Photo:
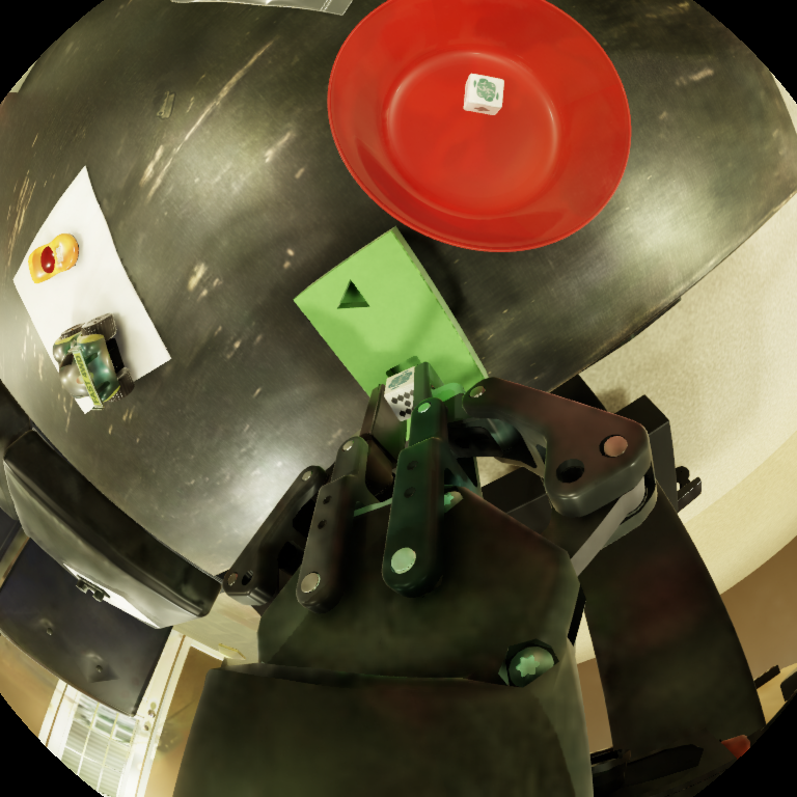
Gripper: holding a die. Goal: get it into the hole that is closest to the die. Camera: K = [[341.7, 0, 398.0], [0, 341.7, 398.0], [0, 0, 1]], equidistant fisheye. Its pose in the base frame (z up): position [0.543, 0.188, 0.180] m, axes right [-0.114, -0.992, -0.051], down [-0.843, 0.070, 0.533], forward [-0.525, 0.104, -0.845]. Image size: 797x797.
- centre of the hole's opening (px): (409, 377)
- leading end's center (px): (408, 384)
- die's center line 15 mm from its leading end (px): (408, 402)
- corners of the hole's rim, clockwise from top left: (384, 372), (415, 354), (434, 382), (404, 399)
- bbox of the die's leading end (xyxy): [385, 364, 431, 403]
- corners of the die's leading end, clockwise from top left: (385, 377), (416, 364), (431, 391), (401, 403)
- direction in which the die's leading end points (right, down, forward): [0.05, -0.54, 0.84]
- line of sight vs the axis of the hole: 29 deg
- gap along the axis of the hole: 11.5 mm
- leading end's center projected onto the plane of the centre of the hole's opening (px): (409, 373)
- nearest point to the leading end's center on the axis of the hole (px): (409, 389)
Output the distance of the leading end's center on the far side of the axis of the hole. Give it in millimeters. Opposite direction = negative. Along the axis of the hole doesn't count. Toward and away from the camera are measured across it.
-2.7
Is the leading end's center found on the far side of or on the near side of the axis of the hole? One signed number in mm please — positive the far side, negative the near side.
-2.7
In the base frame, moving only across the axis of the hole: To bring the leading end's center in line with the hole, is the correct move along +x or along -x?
-x
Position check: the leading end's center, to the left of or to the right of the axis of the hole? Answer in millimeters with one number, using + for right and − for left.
-0.3
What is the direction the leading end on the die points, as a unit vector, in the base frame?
[0.01, 0.00, -1.00]
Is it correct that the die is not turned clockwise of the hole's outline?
No
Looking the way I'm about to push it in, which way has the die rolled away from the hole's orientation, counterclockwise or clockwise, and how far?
Clockwise, 6°.
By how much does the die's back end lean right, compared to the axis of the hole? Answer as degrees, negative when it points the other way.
0
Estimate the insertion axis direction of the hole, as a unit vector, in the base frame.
[0.00, 0.00, -1.00]
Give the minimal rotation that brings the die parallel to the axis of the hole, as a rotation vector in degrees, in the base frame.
[0, 1, 0]
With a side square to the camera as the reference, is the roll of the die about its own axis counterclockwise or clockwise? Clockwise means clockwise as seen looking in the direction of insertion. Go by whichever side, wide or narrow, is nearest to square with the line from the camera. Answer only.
counterclockwise
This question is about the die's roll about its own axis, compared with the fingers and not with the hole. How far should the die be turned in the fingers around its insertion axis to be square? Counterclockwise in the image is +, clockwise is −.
5°
